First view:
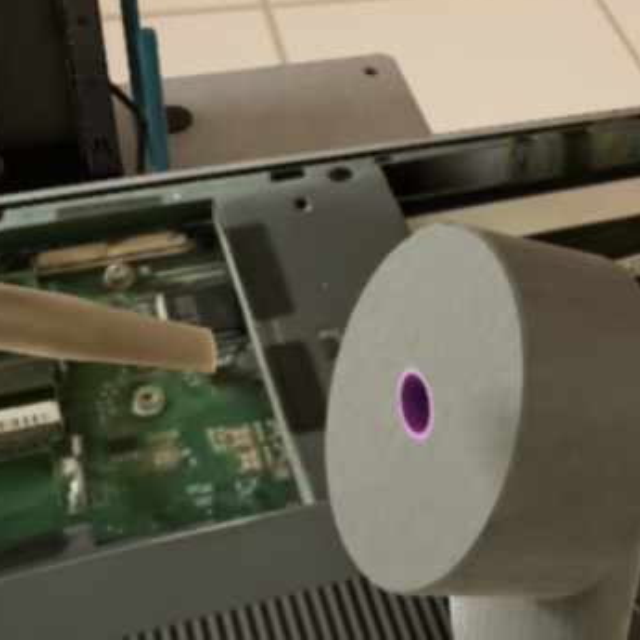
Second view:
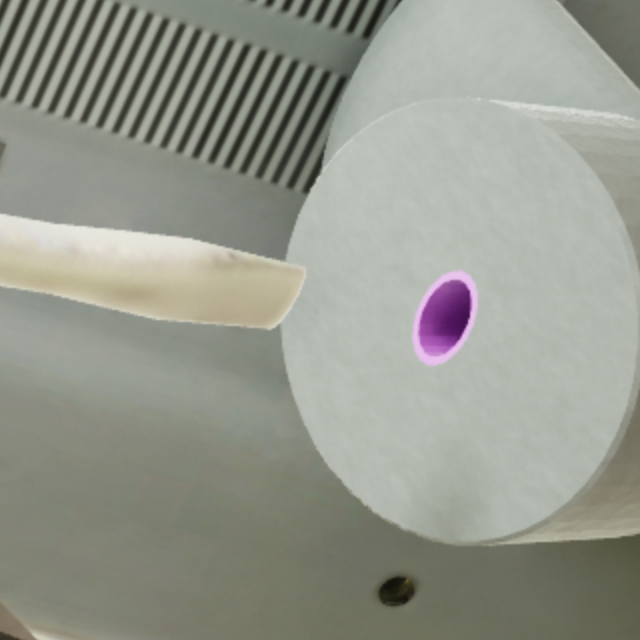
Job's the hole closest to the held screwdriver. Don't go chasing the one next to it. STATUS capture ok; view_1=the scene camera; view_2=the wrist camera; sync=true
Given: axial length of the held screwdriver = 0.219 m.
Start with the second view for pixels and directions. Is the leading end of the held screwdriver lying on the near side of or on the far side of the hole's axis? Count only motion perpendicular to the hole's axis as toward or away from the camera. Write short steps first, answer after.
The second view: leading end at [288, 298], hole at [444, 318]
The first view: leading end at [212, 350], hole at [415, 403]
Let g be the gap along the axis, d the offset away from the second view's camera, and s the offset downward in the second view
s ≈ -1.6 mm
In the second view it looks 15.1 mm out along the axis: 0.63 g + 0.78 d = 15.1
In the first view it looks 24.4 mm out along the axis: 0.86 g + 0.06 d - 0.51 s = 24.4
Solving: g = 27.6 mm, d = -3.0 mm
Answer: Near side

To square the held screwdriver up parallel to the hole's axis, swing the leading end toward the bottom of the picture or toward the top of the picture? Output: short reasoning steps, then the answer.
Leading end at [288, 298]
30 mm back along its center line: [70, 265]
If it were straight, that would be at [66, 291]
The difference has a component of 26.4 px toward the top of the picture
At about 10.67 px/mm, that's 26.4 / 10.67 = 2.5 mm
Its rear end leans asin(2.5 / 30) = 5° that way, so its leading end points toward the bottom of the picture
Answer: Up

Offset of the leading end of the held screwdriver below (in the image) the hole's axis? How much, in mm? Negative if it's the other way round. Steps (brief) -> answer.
Leading end at [288, 298], hole at [444, 318]
Gap along the axis ≈ 27.7 mm
Pushed straight in, it lands at [466, 303]
Its miss has a component of 15.2 px toward the top of the picture
Scale that way ≈ 9.27 px/mm
Offset = 15.2 / 9.27 = 1.6 mm
Answer: -1.6

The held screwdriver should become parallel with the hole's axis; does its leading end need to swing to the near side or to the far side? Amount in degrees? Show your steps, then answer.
If it were straight, the held screwdriver would be seen about 43° from end-on
It's seen about 42° from end-on
Its rear end leans 43 - 42 = 1° to the near side, so its leading end points to the far side
Answer: Near side, 1 deg
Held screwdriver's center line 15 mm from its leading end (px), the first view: [81, 329]
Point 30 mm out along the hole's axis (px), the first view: [193, 375]
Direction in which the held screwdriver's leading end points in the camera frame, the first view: [0.79, 0.20, 0.58]
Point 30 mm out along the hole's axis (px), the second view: [250, 313]
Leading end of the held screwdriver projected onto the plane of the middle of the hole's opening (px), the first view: [413, 379]
